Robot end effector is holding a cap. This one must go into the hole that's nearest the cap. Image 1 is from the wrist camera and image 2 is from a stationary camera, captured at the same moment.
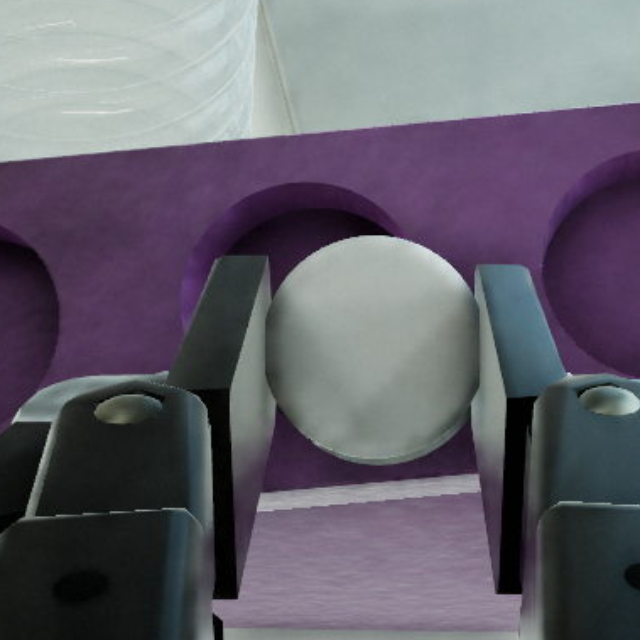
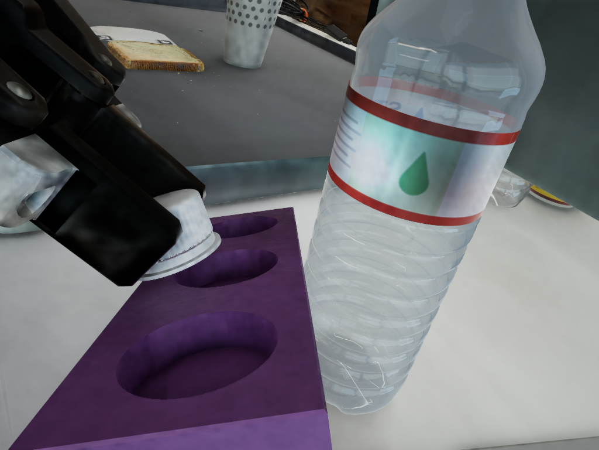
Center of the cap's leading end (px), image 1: (379, 356)
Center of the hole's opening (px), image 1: (300, 295)
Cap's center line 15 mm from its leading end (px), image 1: (374, 346)
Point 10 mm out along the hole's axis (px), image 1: (284, 272)
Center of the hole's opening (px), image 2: (226, 266)
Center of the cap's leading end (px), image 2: (176, 257)
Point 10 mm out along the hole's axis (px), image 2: (221, 236)
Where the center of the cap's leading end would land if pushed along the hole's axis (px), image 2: (182, 284)
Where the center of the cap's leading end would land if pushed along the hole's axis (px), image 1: (388, 371)
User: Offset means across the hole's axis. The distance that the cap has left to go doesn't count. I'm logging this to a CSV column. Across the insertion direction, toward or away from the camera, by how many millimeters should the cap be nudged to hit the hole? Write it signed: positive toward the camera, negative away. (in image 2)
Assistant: -8.4
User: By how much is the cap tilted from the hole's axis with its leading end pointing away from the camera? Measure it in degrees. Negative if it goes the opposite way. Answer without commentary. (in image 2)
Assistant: +2
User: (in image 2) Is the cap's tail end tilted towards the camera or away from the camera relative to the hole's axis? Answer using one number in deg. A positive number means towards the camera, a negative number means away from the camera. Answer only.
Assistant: +2
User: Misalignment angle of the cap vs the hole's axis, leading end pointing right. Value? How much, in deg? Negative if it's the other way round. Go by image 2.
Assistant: +11
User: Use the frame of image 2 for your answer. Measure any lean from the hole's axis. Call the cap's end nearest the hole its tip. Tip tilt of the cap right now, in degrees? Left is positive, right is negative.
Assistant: -11°
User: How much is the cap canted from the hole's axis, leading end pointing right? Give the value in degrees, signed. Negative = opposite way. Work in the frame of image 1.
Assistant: -5
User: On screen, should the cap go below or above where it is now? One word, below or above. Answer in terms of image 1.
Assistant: above
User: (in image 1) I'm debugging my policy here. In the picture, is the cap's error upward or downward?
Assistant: Downward
